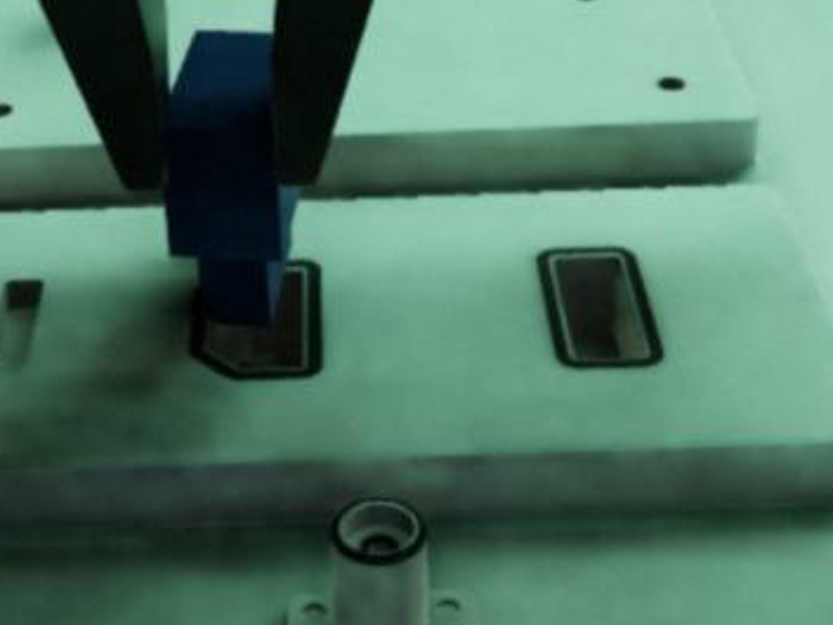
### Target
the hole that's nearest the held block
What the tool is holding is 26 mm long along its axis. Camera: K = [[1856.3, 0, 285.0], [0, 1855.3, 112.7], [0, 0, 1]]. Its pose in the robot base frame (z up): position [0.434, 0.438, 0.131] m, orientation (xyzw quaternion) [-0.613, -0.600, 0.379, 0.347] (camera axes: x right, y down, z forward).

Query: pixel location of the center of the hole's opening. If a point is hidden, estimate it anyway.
(256, 317)
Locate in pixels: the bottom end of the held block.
(246, 281)
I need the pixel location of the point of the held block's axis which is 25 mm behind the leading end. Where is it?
(234, 87)
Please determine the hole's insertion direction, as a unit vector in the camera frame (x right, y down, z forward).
[0.05, 0.88, 0.47]
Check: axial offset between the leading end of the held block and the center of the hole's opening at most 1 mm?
Yes
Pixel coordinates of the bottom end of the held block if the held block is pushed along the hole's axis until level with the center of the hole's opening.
(247, 287)
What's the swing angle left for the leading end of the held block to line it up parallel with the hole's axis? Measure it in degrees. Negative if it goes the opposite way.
0
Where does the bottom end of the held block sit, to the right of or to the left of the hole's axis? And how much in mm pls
Left, 0.8 mm
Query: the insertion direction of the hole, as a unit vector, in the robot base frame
[0.00, 0.00, -1.00]
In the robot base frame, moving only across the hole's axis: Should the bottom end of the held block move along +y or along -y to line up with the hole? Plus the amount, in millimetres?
+y, 1.2 mm
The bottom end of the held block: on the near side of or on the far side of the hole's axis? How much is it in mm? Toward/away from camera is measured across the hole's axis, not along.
Far side, 6.2 mm
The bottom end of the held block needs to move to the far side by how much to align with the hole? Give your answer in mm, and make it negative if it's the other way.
-6.2
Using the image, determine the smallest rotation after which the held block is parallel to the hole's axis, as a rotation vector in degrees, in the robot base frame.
[0, -2, 0]
